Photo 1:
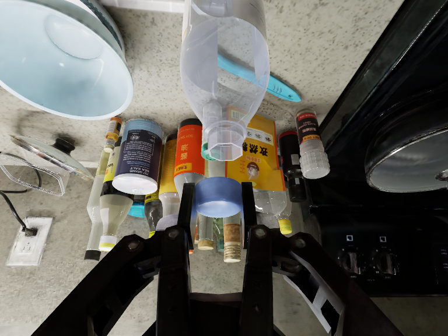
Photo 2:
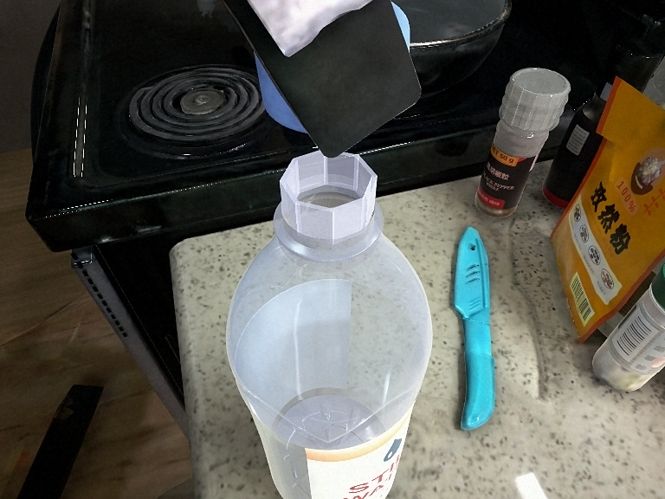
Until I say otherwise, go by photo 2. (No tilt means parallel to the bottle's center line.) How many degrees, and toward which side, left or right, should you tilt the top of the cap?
5 degrees, right

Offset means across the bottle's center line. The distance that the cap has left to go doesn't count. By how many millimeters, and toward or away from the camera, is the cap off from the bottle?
4.8 mm toward the camera.

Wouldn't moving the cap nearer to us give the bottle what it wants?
No

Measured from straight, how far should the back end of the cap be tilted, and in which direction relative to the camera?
2°, away from the camera

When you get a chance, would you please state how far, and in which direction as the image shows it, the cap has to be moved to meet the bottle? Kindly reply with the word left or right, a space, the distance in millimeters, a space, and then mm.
left 1.7 mm
